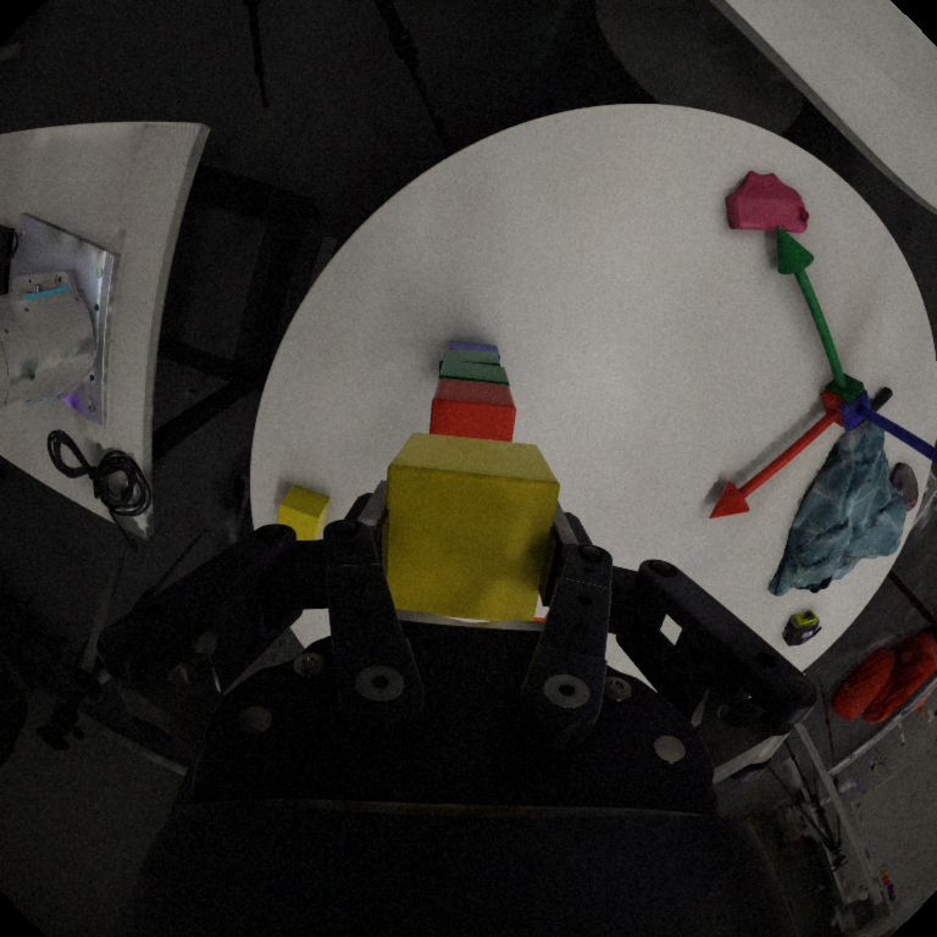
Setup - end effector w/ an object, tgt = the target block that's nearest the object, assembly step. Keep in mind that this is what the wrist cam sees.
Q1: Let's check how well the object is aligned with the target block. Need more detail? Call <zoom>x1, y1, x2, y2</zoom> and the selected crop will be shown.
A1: <zoom>230, 310, 660, 740</zoom>
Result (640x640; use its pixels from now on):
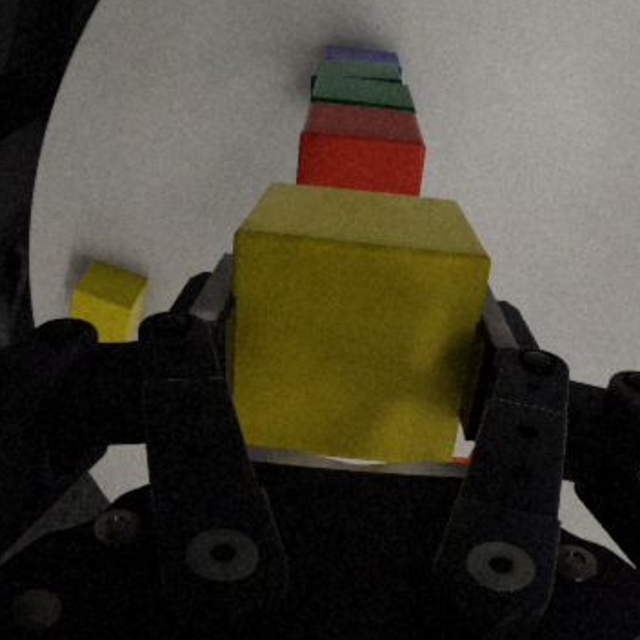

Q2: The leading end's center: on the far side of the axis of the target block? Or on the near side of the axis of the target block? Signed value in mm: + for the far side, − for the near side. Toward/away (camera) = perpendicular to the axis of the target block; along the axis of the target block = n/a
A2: -14

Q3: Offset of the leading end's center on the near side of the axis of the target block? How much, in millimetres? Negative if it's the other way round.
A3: 14

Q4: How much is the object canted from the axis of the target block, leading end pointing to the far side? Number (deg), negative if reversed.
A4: 10

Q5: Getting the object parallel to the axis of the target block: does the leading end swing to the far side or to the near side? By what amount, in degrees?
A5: 10 degrees to the near side
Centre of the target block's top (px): (357, 195)
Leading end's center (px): (353, 279)
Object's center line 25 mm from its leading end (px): (353, 316)
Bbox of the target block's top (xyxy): [291, 132, 426, 254]
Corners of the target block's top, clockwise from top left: (299, 132), (426, 144), (410, 254), (291, 243)
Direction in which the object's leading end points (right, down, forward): [0.00, -0.28, 0.96]
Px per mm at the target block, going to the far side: 2.3
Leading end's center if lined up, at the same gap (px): (354, 320)
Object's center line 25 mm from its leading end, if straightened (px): (352, 332)
